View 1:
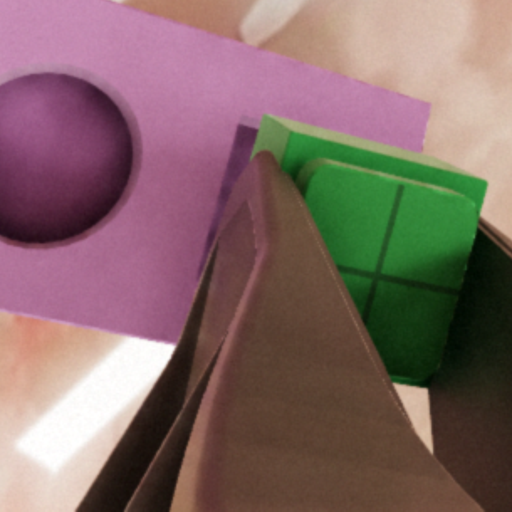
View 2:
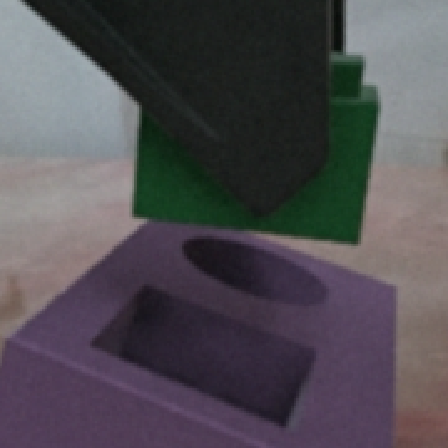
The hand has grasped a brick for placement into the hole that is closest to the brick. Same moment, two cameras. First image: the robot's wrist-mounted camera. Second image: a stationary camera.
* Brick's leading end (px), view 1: (327,228)
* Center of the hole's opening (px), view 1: (297,218)
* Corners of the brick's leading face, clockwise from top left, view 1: (263,112), (437,157), (387,338), (207,306)
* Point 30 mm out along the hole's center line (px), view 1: (356,226)
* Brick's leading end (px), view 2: (253,208)
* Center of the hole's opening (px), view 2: (210,348)
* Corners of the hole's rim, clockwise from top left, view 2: (144,283), (317,351), (296,432), (87,345)
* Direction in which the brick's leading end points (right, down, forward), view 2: [-0.04, 0.96, 0.27]
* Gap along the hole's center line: 24.0 mm
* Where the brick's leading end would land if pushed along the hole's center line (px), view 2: (206,339)
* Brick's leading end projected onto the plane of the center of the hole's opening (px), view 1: (283,221)
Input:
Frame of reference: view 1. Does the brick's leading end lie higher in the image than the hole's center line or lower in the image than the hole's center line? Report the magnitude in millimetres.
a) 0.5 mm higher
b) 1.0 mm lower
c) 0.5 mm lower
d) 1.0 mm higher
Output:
b
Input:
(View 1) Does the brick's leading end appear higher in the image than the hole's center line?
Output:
No
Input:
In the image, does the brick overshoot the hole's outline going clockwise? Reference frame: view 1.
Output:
No.
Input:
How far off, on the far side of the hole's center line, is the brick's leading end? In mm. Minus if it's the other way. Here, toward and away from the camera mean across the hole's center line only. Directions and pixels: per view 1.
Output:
-2.7
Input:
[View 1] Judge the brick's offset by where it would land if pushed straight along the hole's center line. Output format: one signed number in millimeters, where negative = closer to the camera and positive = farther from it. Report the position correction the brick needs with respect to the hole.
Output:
2.7
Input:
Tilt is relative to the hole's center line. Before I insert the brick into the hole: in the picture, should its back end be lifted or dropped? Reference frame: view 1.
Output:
Lifted
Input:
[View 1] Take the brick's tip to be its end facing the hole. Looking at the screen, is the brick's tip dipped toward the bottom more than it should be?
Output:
No
